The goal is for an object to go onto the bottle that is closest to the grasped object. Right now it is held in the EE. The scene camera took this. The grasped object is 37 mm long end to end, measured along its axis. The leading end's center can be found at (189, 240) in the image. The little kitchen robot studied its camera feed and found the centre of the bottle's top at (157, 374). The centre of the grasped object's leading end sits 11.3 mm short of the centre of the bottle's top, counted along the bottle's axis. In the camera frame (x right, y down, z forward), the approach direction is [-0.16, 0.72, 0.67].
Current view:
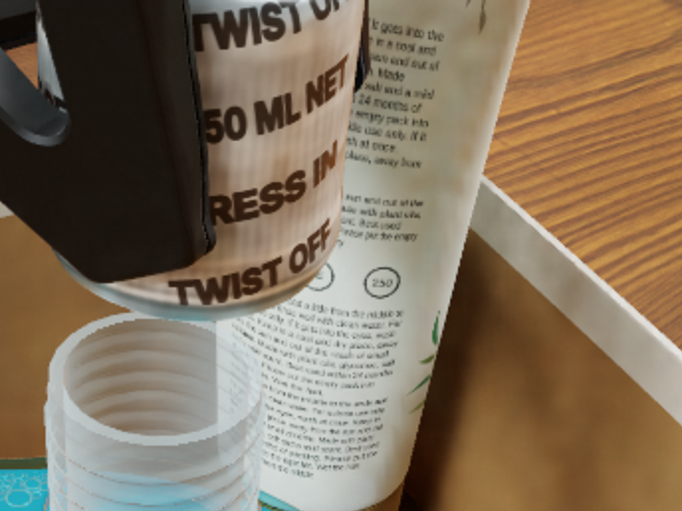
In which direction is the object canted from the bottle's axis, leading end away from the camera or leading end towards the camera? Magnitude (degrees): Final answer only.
0.7 degrees away
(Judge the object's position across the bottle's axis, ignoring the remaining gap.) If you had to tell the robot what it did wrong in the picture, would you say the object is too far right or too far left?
I'd say it's too far right.
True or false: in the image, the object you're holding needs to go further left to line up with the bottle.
True
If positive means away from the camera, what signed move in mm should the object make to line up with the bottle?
-10 mm
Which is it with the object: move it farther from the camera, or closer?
Move it closer to the camera, 10 mm.
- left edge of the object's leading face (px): (44, 229)
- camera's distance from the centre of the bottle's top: 16.7 cm
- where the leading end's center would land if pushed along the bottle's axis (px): (186, 320)
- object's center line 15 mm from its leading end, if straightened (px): (194, 122)
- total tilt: 1.3 degrees
